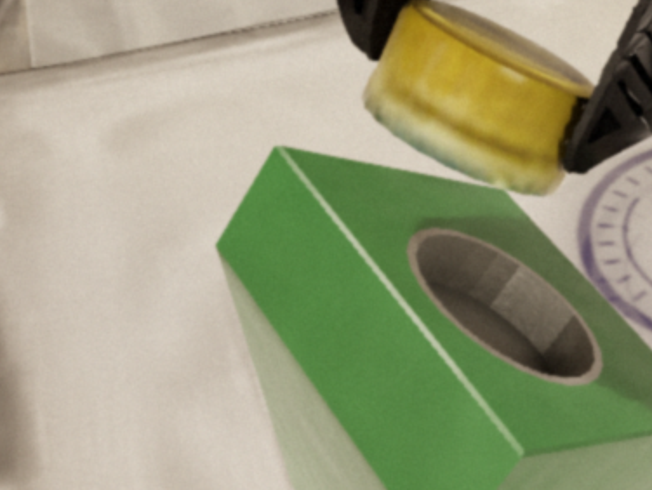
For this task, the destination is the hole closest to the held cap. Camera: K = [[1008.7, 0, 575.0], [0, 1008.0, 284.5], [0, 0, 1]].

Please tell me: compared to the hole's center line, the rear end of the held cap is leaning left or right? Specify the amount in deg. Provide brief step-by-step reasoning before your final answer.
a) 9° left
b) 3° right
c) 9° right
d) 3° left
Leading end at (463, 141)
10 mm back along its center line: (495, 72)
If it were straight, that would be at (505, 78)
The difference has a component of 11.7 px left
At about 7.94 px/mm, that's 11.7 / 7.94 = 1.5 mm
Its rear end leans asin(1.5 / 10) = 9° that way, so its leading end points right
=> a
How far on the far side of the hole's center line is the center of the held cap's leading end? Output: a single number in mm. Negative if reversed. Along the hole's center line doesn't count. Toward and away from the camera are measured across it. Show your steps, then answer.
Leading end at (463, 141), hole at (508, 303)
Gap along the axis ≈ 14.6 mm
Pushed straight in, it lands at (405, 226)
Its miss has a component of 4.0 px away from the camera
Scale that way ≈ 2.87 px/mm
Offset = 4.0 / 2.87 = 1.4 mm
=> 1.4
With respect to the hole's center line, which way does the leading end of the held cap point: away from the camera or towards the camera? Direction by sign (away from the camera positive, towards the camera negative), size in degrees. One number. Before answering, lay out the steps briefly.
If it were straight, the held cap would be seen about 73° from end-on
It's seen about 75° from end-on
Its rear end leans 75 - 73 = 2° away from the camera, so its leading end points towards the camera
=> -2
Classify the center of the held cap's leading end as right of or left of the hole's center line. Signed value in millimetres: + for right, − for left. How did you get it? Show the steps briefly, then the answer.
Leading end at (463, 141), hole at (508, 303)
Gap along the axis ≈ 14.6 mm
Pushed straight in, it lands at (405, 226)
Its miss has a component of 127.9 px left
Scale that way ≈ 7.39 px/mm
Offset = 127.9 / 7.39 = 17.3 mm
=> -17.3
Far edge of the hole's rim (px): (525, 268)
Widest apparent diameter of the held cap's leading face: 220 px
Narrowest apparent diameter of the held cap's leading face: 56 px
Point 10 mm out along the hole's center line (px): (549, 247)
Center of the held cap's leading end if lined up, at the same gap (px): (569, 220)
